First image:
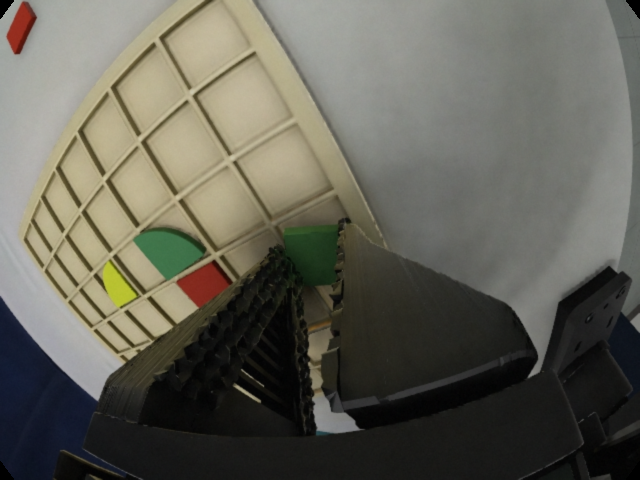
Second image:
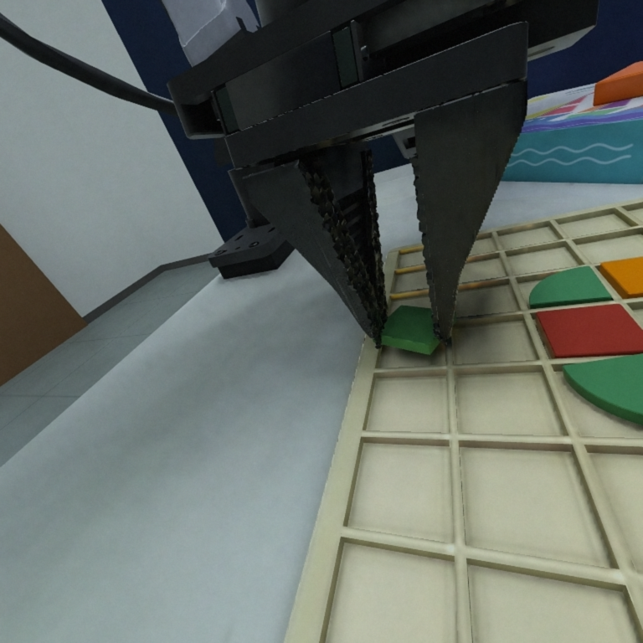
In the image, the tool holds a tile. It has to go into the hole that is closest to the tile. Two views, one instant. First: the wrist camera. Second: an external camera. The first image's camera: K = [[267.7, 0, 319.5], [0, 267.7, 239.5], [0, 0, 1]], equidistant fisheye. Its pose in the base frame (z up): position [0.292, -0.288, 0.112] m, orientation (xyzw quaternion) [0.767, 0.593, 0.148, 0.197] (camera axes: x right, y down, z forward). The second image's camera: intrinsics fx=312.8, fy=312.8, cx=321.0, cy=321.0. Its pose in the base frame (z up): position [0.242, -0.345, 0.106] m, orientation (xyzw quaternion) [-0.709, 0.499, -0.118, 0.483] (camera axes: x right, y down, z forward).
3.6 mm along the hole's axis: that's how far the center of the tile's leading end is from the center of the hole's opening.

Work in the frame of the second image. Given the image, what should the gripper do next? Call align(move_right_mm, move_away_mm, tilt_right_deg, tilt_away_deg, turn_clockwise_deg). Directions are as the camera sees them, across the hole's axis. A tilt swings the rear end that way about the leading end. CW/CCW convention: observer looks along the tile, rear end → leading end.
align(-2.6, -3.3, -3, -5, -24)

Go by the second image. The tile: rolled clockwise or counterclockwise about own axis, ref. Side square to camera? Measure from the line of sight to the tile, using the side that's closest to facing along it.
Clockwise

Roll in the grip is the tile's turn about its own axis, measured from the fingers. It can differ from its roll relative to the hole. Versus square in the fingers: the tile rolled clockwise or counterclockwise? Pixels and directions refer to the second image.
Clockwise
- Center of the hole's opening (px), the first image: (321, 239)
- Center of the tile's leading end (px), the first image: (321, 253)
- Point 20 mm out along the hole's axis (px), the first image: (321, 268)
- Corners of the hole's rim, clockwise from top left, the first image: (273, 226), (337, 194), (367, 252), (308, 277)
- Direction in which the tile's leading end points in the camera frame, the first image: [0.00, -0.56, 0.83]
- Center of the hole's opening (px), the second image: (410, 344)
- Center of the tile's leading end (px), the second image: (414, 331)
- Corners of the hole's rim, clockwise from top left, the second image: (382, 327), (444, 321), (446, 365), (374, 368)
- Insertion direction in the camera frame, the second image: [0.32, 0.80, 0.50]
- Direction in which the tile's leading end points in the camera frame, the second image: [0.26, 0.85, 0.45]
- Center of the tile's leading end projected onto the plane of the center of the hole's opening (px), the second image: (415, 338)
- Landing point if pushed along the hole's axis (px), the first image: (321, 248)

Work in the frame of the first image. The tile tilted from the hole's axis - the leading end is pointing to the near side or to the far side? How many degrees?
Near side, 5.4 degrees

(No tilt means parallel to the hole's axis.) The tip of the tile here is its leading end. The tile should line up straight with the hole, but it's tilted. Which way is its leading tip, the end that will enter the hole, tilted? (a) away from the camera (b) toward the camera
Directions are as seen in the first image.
b
